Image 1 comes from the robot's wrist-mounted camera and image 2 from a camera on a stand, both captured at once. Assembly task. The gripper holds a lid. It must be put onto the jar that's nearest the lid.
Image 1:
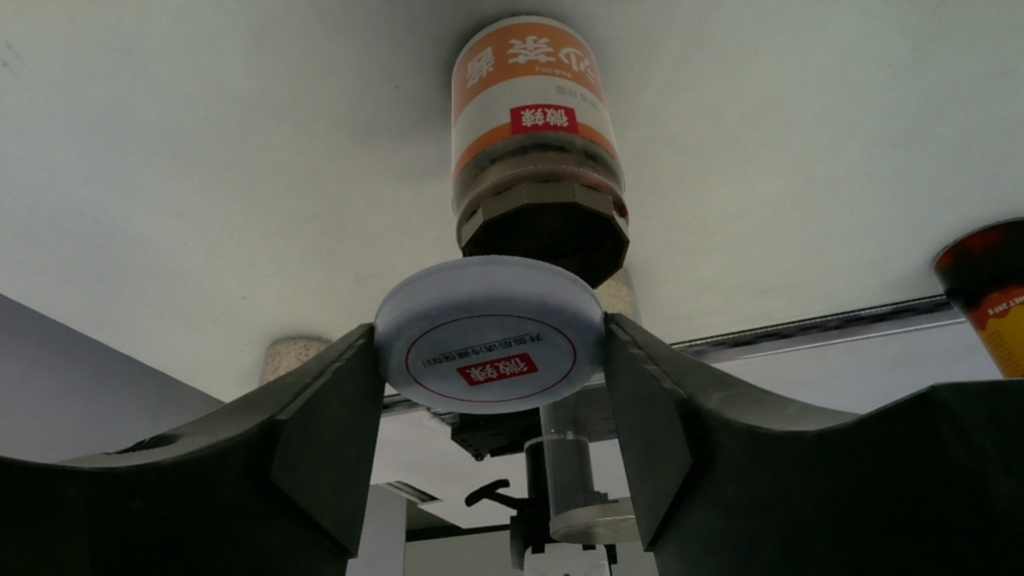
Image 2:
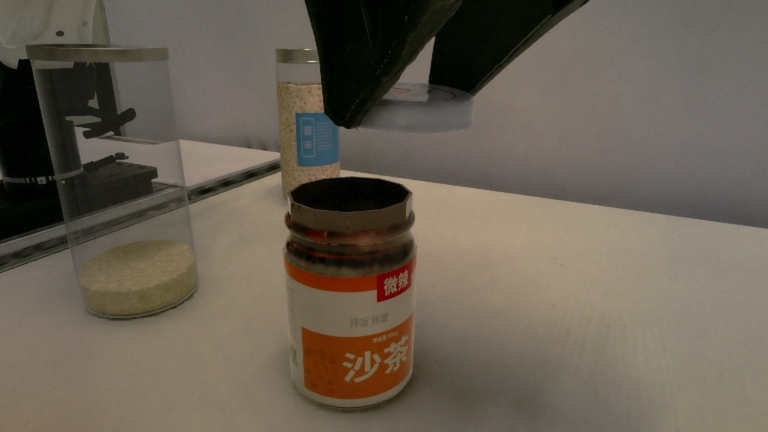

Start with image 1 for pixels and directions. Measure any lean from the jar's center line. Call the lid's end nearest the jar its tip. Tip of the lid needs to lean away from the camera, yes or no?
No
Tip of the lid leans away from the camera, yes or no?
Yes
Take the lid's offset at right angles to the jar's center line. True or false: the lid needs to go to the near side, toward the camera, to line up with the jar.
False
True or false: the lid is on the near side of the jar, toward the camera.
True
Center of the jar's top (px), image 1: x=544, y=258
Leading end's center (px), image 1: x=490, y=329
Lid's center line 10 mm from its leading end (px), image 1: x=491, y=360
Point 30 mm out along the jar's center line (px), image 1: x=553, y=338
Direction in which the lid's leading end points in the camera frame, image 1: [-0.05, -0.79, 0.62]
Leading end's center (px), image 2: x=400, y=116
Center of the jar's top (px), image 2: x=350, y=192
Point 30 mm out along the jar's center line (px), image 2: x=349, y=125
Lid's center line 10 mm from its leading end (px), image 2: x=402, y=93
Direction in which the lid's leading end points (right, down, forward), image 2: [-0.07, 0.92, 0.38]
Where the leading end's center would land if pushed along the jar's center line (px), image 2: x=398, y=189
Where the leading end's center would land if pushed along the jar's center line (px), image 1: x=486, y=237
